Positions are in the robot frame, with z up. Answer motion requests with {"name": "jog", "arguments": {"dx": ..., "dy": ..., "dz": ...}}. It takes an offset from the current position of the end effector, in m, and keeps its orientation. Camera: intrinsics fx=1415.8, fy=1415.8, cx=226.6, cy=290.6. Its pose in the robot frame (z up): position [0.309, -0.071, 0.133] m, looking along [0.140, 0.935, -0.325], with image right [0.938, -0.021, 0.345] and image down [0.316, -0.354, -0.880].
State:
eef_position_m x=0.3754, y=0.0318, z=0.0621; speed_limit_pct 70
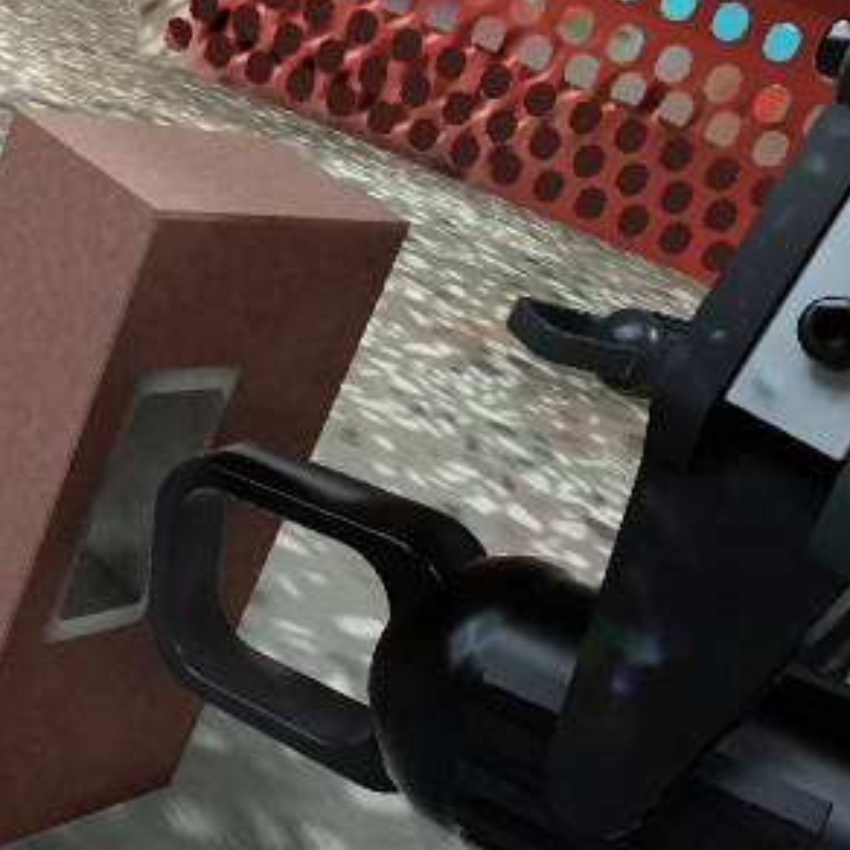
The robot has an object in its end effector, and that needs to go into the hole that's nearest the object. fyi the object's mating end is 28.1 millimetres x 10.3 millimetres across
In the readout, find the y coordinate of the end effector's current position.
0.0318 m
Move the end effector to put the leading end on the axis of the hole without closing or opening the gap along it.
{"name": "jog", "arguments": {"dx": 0.0002, "dy": 0.0002, "dz": 0.0003}}
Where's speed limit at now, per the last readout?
70%
